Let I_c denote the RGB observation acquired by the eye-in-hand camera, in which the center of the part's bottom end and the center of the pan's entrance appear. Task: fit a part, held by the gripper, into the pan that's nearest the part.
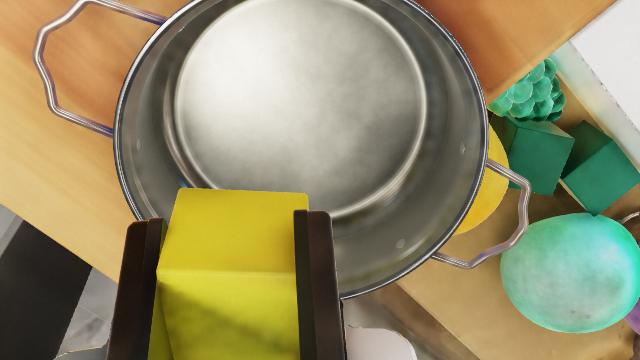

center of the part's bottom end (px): (242, 245)
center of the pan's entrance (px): (303, 160)
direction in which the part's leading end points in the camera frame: [-0.04, -0.51, 0.86]
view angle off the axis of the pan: 28°
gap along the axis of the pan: 29.3 mm
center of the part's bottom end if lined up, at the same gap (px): (306, 220)
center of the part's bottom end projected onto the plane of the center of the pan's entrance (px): (248, 182)
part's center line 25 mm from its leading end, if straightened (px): (235, 319)
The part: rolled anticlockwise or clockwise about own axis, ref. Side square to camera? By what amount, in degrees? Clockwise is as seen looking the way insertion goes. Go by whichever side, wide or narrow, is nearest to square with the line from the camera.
anticlockwise, 4°
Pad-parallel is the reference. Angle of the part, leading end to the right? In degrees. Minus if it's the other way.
1
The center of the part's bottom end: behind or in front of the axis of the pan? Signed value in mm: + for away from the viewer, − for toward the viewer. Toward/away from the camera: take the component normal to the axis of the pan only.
7.2
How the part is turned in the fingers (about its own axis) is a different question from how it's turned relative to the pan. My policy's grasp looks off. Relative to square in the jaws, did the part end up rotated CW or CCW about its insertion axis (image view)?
CW
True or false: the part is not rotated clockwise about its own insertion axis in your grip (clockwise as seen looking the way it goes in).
False
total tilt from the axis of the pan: 1°
